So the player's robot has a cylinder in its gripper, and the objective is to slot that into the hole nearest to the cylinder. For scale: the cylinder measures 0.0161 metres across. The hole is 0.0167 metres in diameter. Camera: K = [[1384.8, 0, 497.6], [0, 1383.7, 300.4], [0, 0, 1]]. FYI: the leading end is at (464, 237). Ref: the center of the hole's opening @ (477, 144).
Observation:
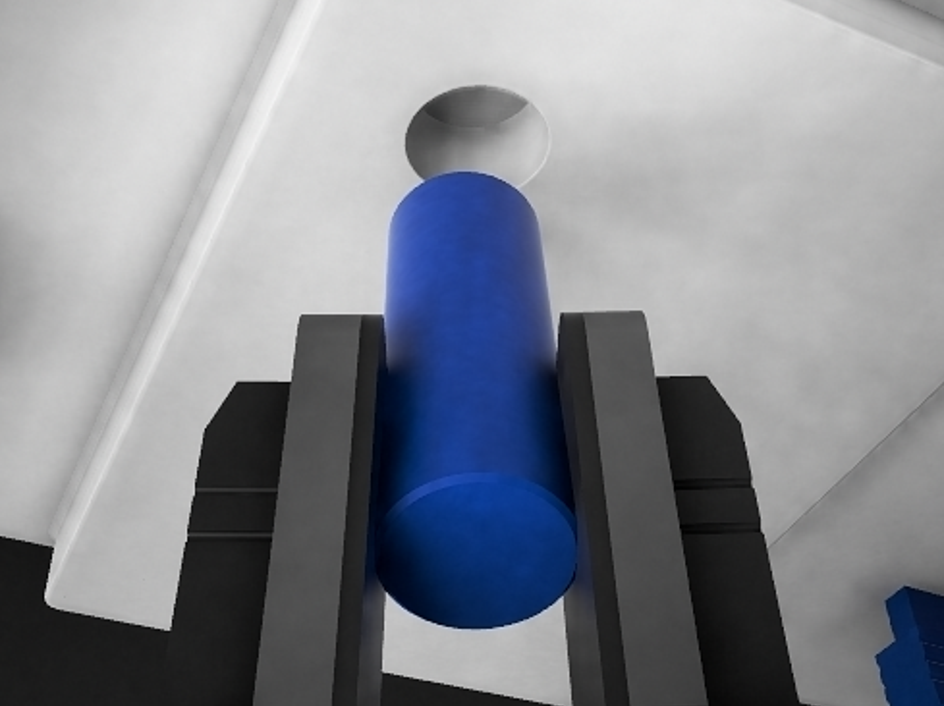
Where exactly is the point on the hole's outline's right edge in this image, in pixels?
(549, 140)
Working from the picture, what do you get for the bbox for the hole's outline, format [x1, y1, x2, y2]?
[405, 87, 548, 198]
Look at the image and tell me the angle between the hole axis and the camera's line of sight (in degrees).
40°
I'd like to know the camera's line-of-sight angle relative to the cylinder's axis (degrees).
30°
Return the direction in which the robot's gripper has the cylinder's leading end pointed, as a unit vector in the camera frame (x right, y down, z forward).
[-0.04, -0.54, 0.84]
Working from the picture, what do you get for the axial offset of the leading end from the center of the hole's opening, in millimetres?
19.4 mm
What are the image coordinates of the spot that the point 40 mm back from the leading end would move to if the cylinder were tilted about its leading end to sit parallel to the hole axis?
(479, 556)
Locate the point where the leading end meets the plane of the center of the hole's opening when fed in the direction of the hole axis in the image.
(458, 122)
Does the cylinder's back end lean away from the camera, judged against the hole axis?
no
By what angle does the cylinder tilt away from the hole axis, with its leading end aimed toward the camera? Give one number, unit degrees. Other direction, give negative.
-14
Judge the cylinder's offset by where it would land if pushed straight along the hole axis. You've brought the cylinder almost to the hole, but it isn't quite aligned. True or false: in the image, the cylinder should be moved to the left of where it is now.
False
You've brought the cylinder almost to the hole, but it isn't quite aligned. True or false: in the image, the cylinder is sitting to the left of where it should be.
True
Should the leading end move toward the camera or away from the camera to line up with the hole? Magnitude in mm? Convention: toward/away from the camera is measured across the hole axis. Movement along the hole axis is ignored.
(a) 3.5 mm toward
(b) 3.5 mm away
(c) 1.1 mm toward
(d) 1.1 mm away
b
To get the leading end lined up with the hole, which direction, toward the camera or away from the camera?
away
